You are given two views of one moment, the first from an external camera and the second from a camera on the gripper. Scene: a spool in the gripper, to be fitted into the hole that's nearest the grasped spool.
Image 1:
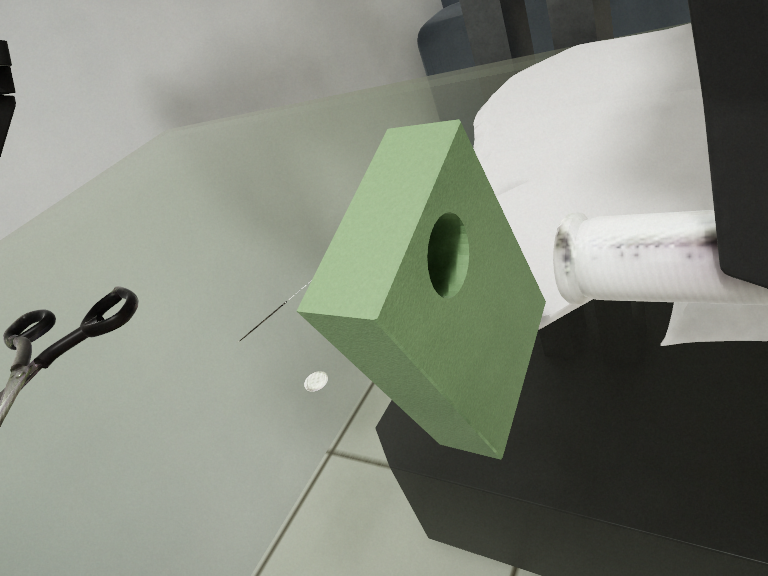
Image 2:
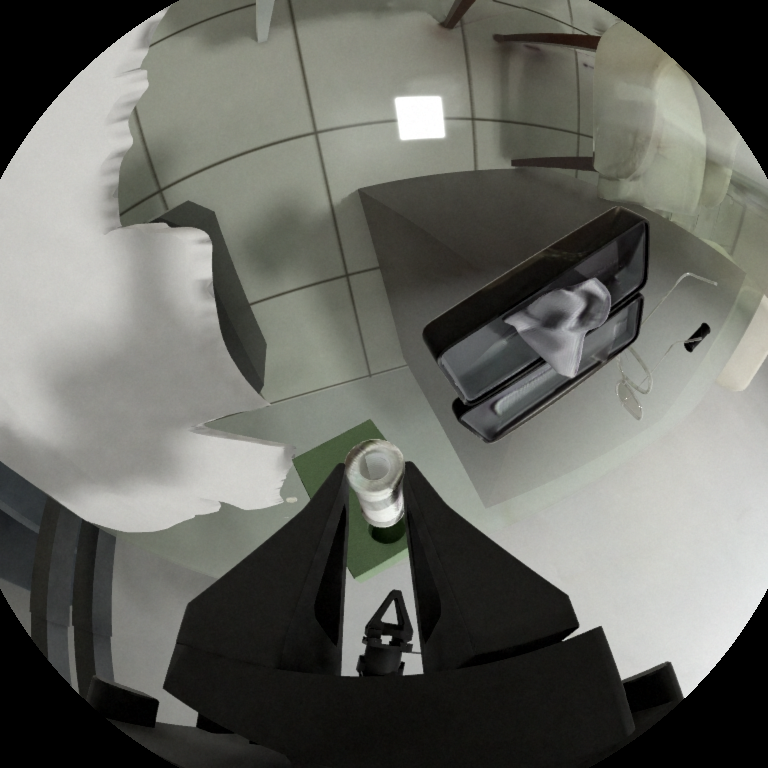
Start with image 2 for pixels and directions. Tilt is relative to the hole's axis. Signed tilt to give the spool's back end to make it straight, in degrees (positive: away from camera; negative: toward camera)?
+4°

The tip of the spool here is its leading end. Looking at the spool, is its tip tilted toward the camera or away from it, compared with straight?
away
